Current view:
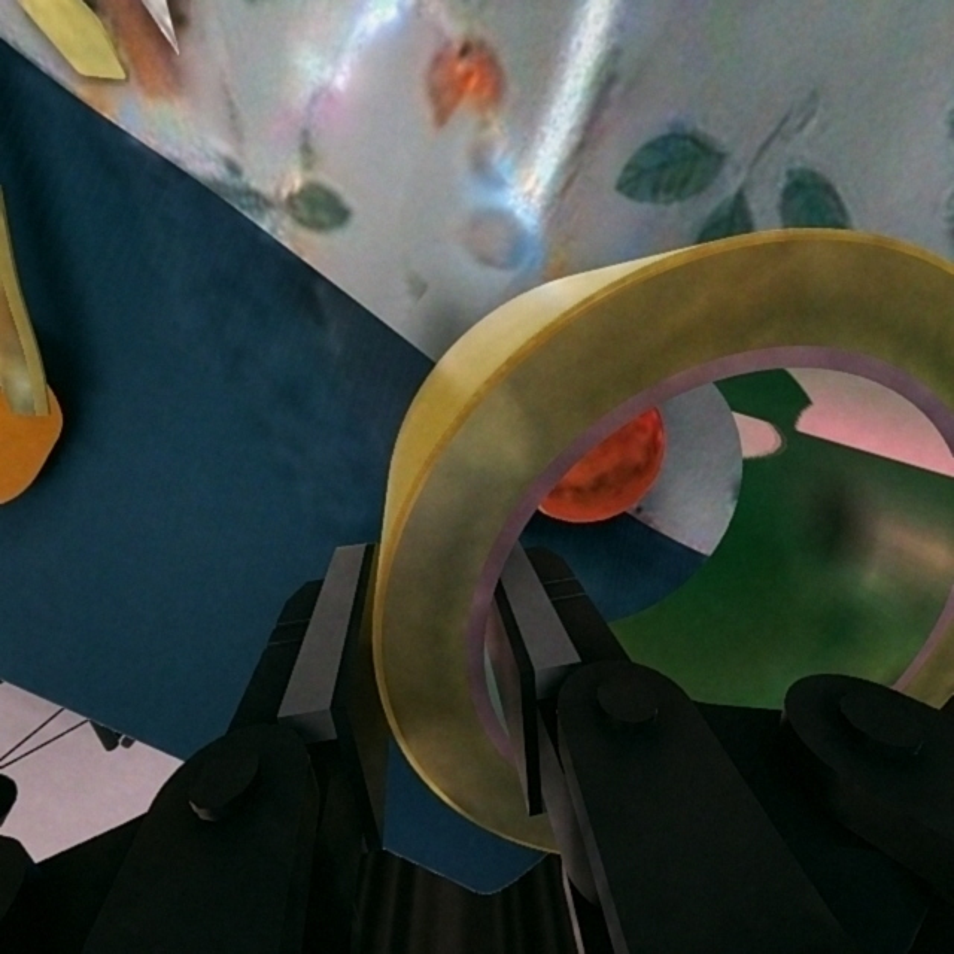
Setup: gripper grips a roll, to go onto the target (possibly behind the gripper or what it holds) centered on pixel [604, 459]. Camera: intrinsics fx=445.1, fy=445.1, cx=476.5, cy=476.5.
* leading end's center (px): (602, 501)
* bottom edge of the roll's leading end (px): (582, 668)
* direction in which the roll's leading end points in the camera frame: [-0.15, -0.34, 0.93]
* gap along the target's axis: 8.8 mm
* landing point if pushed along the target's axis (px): (592, 490)
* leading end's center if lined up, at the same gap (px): (615, 467)
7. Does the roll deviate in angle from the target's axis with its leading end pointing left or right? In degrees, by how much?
7° left
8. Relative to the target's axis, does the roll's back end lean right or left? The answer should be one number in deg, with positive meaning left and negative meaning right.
-7
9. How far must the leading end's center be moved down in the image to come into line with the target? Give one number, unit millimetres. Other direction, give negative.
-8.6
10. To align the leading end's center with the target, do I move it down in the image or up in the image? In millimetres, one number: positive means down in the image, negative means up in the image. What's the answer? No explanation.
-8.6
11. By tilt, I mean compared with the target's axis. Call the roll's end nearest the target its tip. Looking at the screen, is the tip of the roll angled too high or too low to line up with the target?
Too high
